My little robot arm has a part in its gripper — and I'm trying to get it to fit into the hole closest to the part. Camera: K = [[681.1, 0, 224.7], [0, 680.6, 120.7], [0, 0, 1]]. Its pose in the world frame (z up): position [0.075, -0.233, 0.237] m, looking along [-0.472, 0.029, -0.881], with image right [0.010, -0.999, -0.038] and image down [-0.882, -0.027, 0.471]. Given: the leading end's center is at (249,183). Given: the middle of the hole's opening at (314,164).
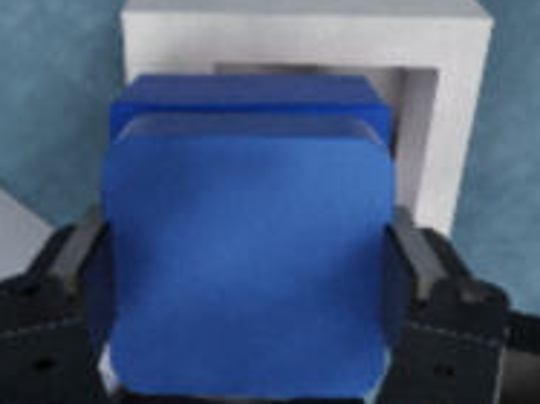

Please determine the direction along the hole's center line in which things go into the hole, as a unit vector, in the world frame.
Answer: [0.00, 0.00, -1.00]
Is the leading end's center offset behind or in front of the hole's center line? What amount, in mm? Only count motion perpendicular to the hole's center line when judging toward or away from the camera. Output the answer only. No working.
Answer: 2.1 mm in front
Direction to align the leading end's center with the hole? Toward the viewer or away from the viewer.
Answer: Away
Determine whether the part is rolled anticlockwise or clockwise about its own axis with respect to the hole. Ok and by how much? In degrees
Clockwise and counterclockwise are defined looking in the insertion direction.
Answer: 1 deg anticlockwise
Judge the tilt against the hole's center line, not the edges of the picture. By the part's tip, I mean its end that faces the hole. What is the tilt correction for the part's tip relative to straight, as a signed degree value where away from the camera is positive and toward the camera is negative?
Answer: -14°
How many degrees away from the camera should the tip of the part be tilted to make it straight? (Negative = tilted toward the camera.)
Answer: -14°
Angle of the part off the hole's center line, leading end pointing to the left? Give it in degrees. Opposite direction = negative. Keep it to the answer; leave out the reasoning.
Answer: 1
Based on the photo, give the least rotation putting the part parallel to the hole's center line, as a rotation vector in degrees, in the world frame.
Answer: [1, -14, 0]
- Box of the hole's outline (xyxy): [206, 61, 440, 252]
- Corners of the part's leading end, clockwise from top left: (136,73), (367,75), (356,286), (143,281)
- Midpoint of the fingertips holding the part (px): (247,249)
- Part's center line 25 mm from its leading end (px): (248,215)
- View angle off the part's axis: 19 deg
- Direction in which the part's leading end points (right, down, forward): [0.05, -0.24, 0.97]
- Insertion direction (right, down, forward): [0.04, -0.47, 0.88]
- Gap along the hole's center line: 11.6 mm
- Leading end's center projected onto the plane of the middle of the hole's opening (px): (250,162)
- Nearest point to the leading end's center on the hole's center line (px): (317,185)
